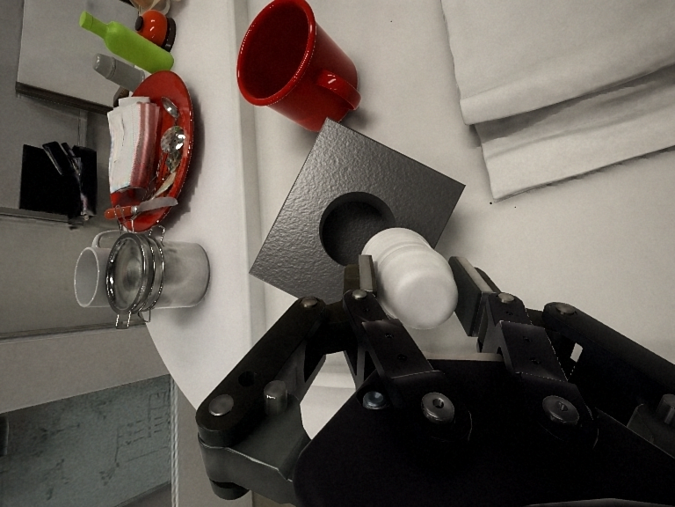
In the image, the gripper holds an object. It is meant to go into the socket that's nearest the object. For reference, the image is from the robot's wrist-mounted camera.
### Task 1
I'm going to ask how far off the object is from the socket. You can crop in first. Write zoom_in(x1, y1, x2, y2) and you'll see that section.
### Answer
zoom_in(290, 130, 530, 370)
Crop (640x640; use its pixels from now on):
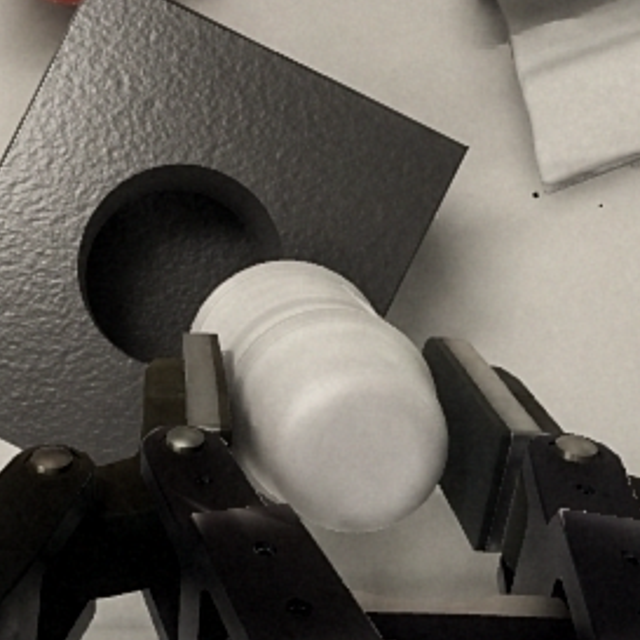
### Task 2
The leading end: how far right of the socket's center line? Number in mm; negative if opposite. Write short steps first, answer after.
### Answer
Leading end at [284, 358], socket at [180, 267]
Gap along the axis ≈ 9.1 mm
Pushed straight in, it lands at [277, 358]
Its miss has a component of 96.7 px right
Scale that way ≈ 4.13 px/mm
Offset = 96.7 / 4.13 = 23.4 mm
Answer: 23.4
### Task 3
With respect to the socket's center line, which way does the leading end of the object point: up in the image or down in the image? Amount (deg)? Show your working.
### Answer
Leading end at [284, 358]
50 mm back along its center line: [329, 415]
If it were straight, that would be at [333, 363]
The difference has a component of 52.9 px down in the image
At about 5.74 px/mm, that's 52.9 / 5.74 = 9.2 mm
Its rear end leans asin(9.2 / 50) = 11° that way, so its leading end points up in the image
Answer: 11° up
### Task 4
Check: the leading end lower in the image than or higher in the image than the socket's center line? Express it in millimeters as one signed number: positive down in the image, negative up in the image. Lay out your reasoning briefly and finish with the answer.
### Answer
Leading end at [284, 358], socket at [180, 267]
Gap along the axis ≈ 9.1 mm
Pushed straight in, it lands at [277, 358]
Its miss has a component of 91.3 px down in the image
Scale that way ≈ 4.14 px/mm
Offset = 91.3 / 4.14 = 22.1 mm
Answer: 22.1
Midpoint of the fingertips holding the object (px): [315, 380]
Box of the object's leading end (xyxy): [186, 260, 382, 453]
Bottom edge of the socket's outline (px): [180, 371]
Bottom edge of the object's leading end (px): [281, 454]
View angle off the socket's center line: 6°
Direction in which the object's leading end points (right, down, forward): [0.02, -0.17, 0.99]
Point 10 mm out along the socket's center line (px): [182, 263]
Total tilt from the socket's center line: 11°
